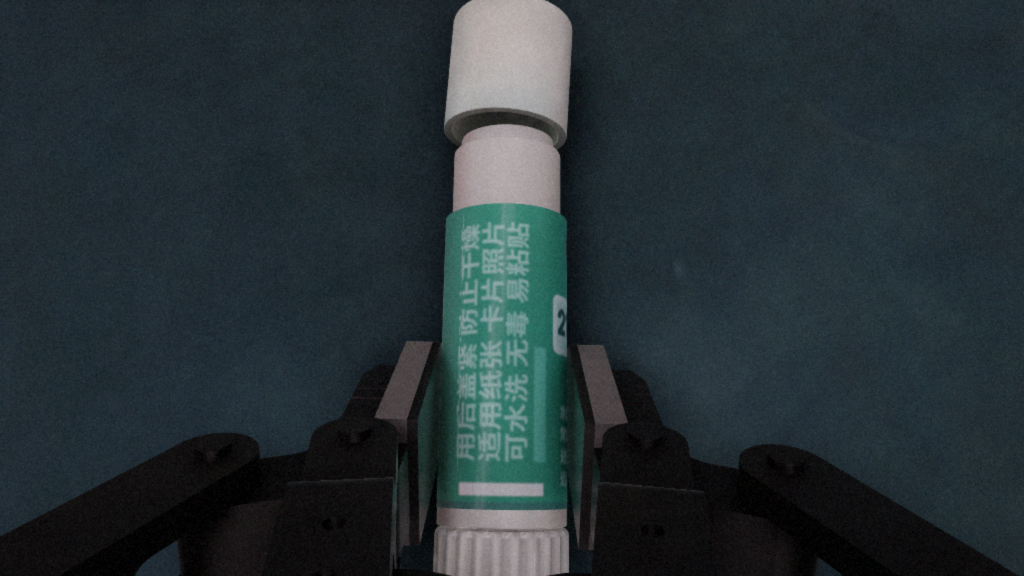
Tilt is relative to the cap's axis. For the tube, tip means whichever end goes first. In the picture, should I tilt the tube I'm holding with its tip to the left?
No

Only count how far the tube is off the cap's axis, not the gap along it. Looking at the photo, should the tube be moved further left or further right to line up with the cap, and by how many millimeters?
Further left, 0.6 mm

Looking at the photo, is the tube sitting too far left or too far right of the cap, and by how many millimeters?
Too far right, 0.6 mm

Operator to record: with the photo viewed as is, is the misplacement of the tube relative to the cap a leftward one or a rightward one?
Rightward
